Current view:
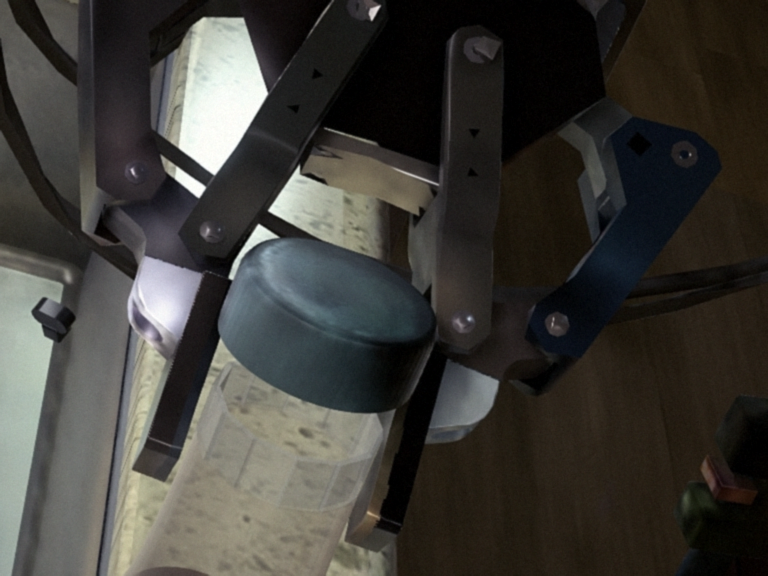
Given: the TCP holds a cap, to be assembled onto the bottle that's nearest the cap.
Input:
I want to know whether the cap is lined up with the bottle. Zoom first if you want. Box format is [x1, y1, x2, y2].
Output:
[60, 180, 440, 560]
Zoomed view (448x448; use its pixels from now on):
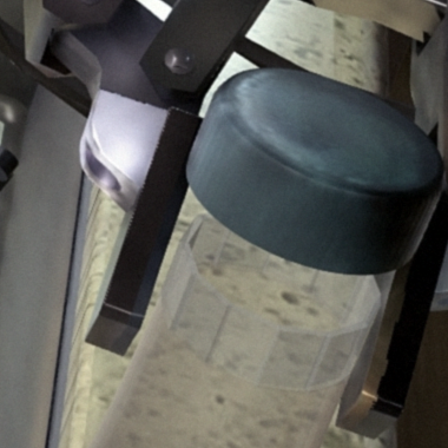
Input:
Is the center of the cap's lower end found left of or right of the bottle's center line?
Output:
Left
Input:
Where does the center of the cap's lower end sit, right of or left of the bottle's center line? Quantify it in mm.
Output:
Left, 1.0 mm
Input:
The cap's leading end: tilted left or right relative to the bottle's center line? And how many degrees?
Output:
0.0 degrees
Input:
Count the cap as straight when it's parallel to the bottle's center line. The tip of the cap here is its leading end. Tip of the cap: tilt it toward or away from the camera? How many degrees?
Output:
Away, 4.0°
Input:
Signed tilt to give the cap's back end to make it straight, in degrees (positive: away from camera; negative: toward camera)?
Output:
-4.0°
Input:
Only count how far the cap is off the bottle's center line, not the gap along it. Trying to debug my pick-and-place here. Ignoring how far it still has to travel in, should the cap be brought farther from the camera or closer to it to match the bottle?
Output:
Closer
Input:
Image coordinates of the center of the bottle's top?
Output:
(281, 269)
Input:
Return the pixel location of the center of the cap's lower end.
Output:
(301, 206)
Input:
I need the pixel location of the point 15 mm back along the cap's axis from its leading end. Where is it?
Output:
(332, 130)
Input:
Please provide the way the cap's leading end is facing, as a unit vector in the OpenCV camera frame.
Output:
[-0.35, 0.84, 0.41]
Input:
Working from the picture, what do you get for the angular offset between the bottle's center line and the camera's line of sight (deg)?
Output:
58.5 degrees
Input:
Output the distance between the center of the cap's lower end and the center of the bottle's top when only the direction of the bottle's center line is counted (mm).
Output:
10.8 mm
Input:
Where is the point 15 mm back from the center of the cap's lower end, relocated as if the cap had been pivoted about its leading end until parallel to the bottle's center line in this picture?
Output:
(331, 133)
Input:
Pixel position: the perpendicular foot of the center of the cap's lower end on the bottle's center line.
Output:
(303, 217)
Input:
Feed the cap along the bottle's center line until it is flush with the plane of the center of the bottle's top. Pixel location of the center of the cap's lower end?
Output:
(280, 258)
